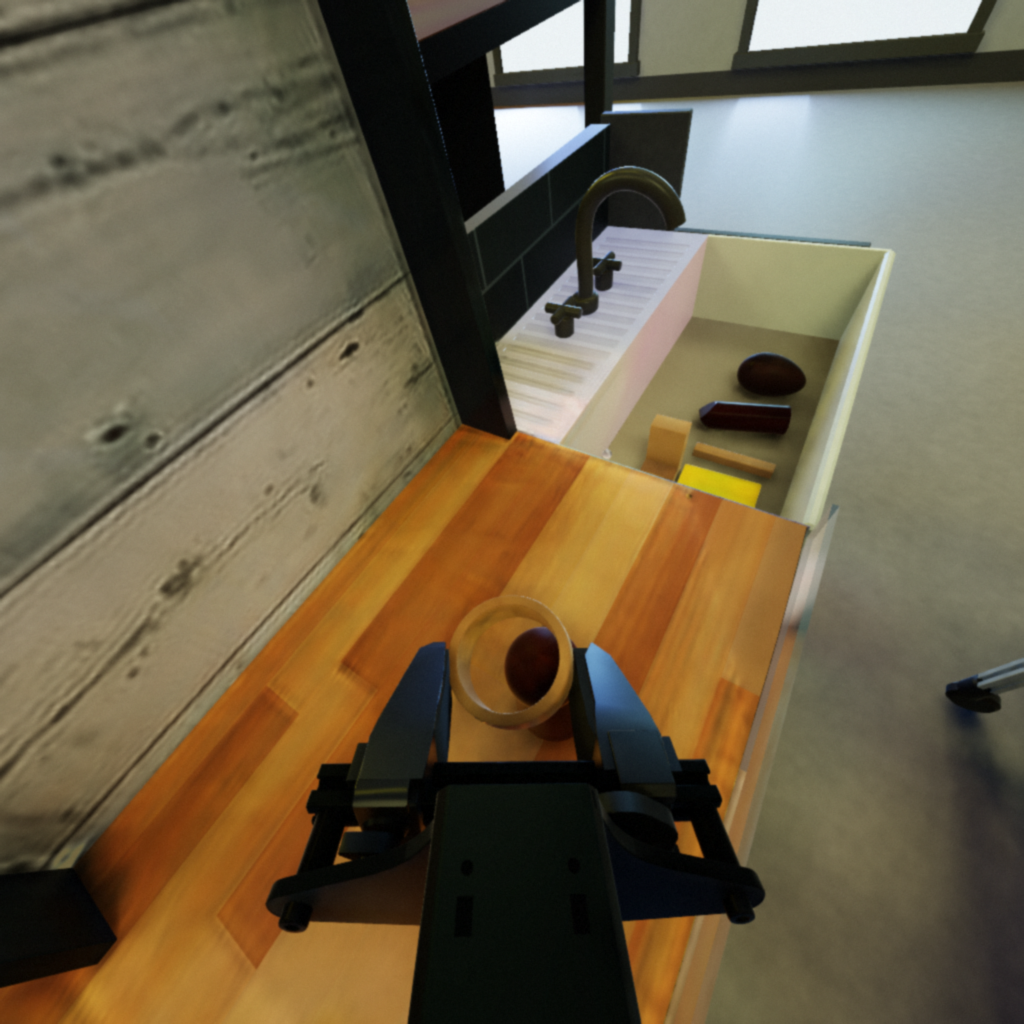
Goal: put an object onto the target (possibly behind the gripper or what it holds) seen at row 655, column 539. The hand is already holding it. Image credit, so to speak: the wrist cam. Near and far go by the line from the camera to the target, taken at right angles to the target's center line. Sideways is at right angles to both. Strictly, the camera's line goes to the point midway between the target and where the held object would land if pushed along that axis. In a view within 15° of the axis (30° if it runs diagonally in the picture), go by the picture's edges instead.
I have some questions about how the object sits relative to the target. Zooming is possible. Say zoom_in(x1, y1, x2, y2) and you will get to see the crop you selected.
zoom_in(430, 550, 610, 730)
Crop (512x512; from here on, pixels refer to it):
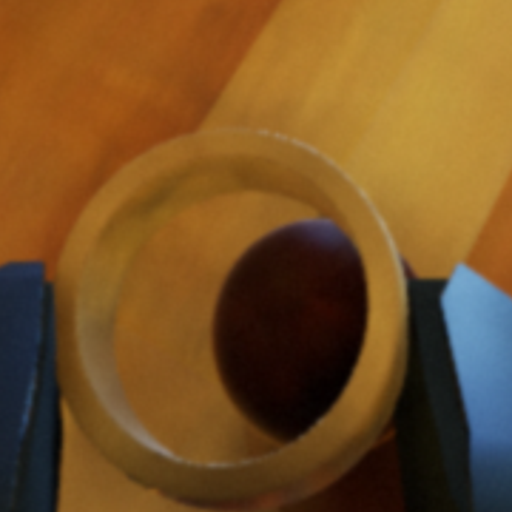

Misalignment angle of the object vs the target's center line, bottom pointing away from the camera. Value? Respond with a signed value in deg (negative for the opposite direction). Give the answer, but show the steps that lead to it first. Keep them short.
If it were straight, the object would be seen about 18° from end-on
It's seen about 15° from end-on
Its upper end leans 18 - 15 = 3° toward the camera, so its bottom points away from the camera
=> +3

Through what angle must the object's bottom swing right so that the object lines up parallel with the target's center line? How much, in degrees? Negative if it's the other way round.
-4

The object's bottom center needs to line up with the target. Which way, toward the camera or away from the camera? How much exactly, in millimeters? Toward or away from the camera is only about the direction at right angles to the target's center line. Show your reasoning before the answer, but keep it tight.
Bottom at (245, 326), target at (310, 298)
Gap along the axis ≈ 3.6 mm
Pushed straight on, it lands at (249, 334)
Its miss has a component of 6.7 px toward the camera
Scale that way ≈ 7.94 px/mm
Offset = 6.7 / 7.94 = 0.8 mm
=> 0.8 mm away
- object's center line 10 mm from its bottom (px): (228, 310)
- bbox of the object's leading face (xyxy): [86, 164, 411, 510]
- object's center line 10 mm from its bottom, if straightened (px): (232, 302)
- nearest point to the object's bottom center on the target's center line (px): (307, 290)
